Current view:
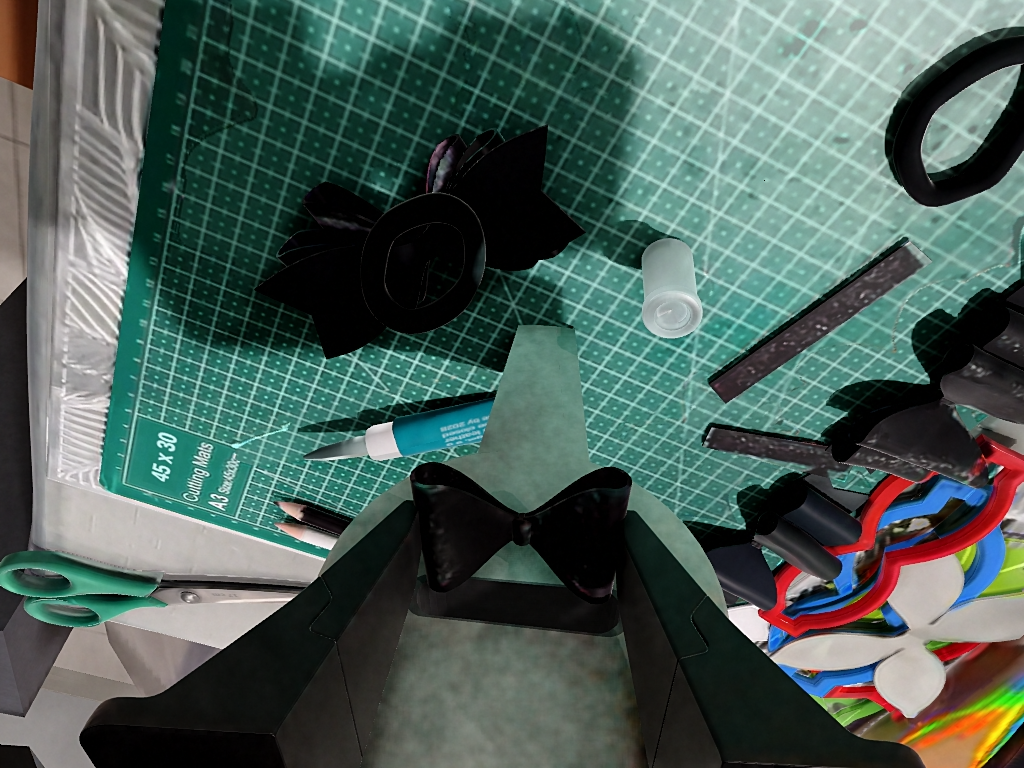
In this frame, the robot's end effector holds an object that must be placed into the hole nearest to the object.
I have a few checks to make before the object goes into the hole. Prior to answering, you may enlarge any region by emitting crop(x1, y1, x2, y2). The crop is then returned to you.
crop(270, 408, 630, 768)
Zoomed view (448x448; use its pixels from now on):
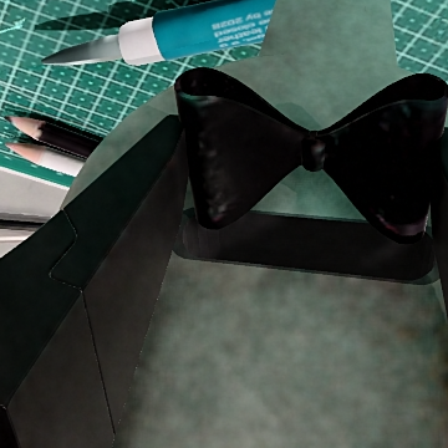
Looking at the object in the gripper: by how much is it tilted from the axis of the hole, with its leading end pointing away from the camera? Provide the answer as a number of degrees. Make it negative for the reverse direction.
-12
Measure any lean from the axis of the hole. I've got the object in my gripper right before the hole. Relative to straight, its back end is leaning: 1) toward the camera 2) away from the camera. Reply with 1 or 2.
2
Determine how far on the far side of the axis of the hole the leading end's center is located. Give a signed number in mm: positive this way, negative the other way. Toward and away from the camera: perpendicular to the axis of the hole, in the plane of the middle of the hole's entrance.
3.8
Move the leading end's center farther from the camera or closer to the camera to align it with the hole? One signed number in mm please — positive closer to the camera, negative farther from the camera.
3.8
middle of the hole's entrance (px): (308, 244)
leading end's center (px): (308, 222)
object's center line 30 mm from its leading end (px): (311, 101)
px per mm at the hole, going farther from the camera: 4.7
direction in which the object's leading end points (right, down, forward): [-0.01, 0.86, 0.51]
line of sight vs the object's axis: 44°
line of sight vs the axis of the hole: 30°
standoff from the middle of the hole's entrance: 1.3 mm
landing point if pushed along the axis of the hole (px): (308, 226)
